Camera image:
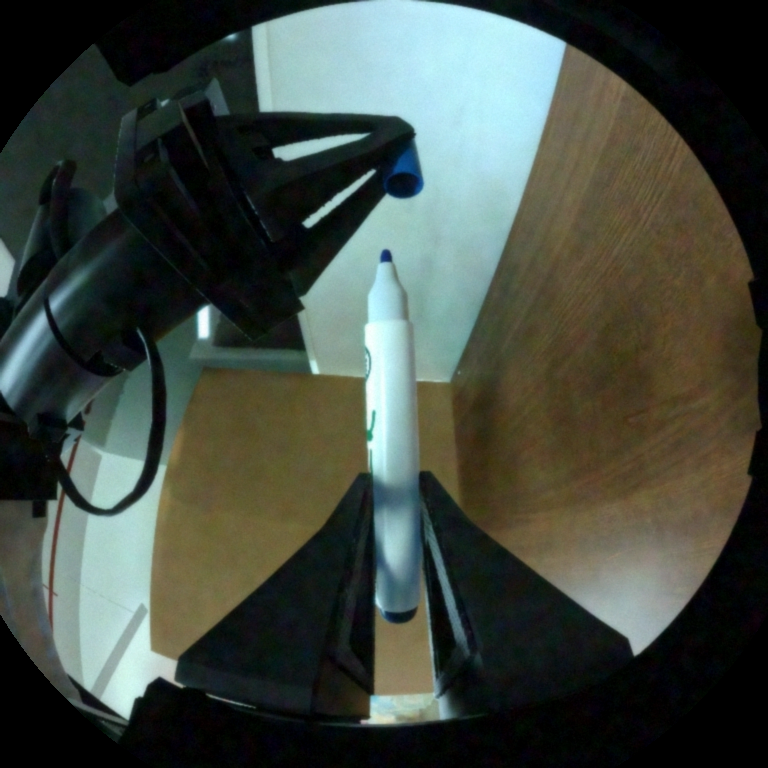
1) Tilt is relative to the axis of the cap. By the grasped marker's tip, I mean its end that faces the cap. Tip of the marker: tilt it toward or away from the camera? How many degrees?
Away, 7°

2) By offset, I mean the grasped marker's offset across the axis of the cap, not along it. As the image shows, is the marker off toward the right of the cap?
No

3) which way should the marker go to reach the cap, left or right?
right

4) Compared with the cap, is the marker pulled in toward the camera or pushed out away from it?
Pushed out

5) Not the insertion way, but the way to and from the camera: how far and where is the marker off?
4.0 mm too far from the camera

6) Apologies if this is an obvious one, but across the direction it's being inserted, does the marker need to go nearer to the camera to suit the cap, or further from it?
nearer
